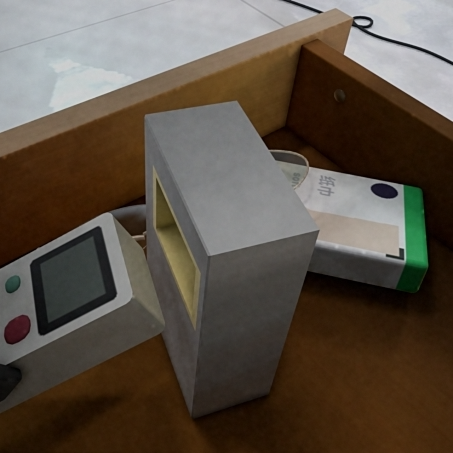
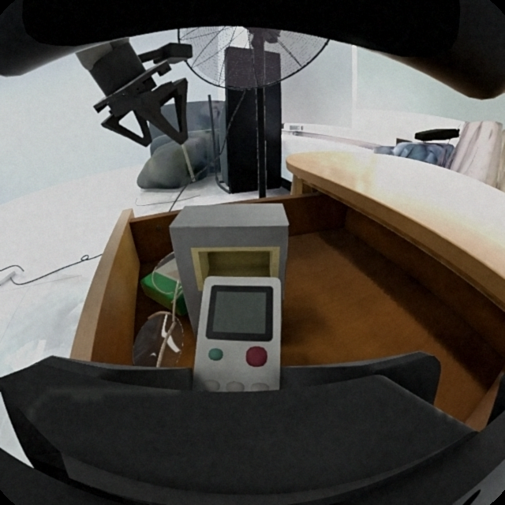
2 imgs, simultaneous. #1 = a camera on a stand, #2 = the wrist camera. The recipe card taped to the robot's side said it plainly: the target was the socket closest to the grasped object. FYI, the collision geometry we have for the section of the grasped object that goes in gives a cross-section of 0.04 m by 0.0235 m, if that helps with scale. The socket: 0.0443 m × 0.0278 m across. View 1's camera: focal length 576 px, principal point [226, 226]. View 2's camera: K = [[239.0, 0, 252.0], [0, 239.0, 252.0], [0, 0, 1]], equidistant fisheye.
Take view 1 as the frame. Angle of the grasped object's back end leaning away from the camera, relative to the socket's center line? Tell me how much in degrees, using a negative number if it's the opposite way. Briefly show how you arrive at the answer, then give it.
If it were straight, the grasped object would be seen about 82° from end-on
It's seen about 104° from end-on
Its back end leans 104 - 82 = 22° farther from the camera, so its leading end points closer to the camera
=> +22

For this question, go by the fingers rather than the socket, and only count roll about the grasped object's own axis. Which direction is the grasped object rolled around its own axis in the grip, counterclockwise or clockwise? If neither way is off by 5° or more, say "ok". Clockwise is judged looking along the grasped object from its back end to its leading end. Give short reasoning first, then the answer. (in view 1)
Across its leading end, its midline runs from [127, 228] to [151, 314]
Square in the fingers, that would run from [123, 224] to [154, 317]
So it's rolled about 7° counterclockwise
=> counterclockwise

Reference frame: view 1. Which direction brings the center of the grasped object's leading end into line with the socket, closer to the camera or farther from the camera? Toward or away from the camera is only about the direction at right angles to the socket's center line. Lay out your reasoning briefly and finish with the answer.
View 1: leading end at [138, 268], socket at [173, 246]
View 2: leading end at [244, 286], socket at [236, 270]
Let g be the gap along the axis, d the offset away from view 1's camera, and s the offset downward in view 1
s ≈ 4.8 mm
In view 1 it looks 13.5 mm out along the axis: 0.98 g + 0.21 d = 13.5
In view 2 it looks 8.4 mm out along the axis: 0.58 g + 0.71 d + 0.4 s = 8.4
Solving: g = 14.3 mm, d = -2.6 mm
=> farther

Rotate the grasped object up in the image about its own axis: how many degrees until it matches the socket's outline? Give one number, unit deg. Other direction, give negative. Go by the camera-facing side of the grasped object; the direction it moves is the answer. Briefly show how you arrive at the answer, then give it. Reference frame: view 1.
Across its leading end, its midline runs from [127, 228] to [151, 314]
Matched to the socket, that would run from [126, 227] to [151, 315]
So it's rolled about 1° up in the image
=> -1

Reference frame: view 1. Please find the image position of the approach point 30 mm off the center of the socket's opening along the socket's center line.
[89, 265]

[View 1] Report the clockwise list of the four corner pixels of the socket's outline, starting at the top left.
[156, 177], [195, 268], [191, 317], [156, 228]

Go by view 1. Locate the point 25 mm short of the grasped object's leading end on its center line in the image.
[75, 301]

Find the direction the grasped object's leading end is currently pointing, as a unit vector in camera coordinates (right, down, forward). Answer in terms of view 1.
[0.88, -0.46, -0.08]

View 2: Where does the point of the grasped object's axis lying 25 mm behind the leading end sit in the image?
[241, 329]

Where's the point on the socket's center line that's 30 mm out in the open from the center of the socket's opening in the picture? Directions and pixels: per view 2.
[232, 303]

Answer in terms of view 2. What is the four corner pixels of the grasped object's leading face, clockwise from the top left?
[206, 276], [279, 277], [277, 294], [214, 293]

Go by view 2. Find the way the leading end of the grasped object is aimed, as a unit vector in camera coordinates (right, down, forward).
[0.04, -0.84, 0.54]

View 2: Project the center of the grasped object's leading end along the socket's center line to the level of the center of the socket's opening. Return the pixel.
[245, 271]

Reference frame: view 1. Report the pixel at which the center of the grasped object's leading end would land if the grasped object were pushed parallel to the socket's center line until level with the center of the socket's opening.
[178, 259]
